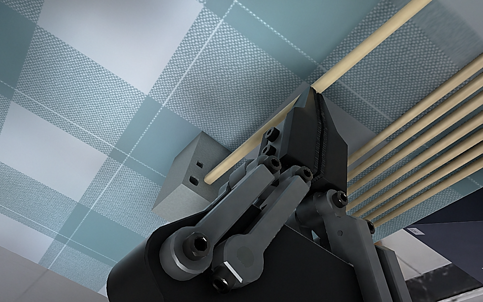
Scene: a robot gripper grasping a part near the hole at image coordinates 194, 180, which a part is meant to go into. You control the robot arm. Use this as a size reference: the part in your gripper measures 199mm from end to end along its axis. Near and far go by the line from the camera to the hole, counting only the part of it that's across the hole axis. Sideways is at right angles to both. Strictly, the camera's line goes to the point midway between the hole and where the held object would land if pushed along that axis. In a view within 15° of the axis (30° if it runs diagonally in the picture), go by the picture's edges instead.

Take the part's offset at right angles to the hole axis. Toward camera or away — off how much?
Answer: 8.1 mm away from the camera.
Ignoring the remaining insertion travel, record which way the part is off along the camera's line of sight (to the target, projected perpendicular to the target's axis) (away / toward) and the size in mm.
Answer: Away, 8.1 mm
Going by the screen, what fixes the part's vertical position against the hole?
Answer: Bring it higher
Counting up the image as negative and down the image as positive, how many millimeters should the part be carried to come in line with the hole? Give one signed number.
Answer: -5.5 mm
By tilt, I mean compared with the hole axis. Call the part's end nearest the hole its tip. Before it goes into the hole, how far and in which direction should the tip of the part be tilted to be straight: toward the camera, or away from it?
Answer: 7° toward the camera
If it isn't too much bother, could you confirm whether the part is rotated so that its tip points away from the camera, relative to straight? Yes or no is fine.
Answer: Yes
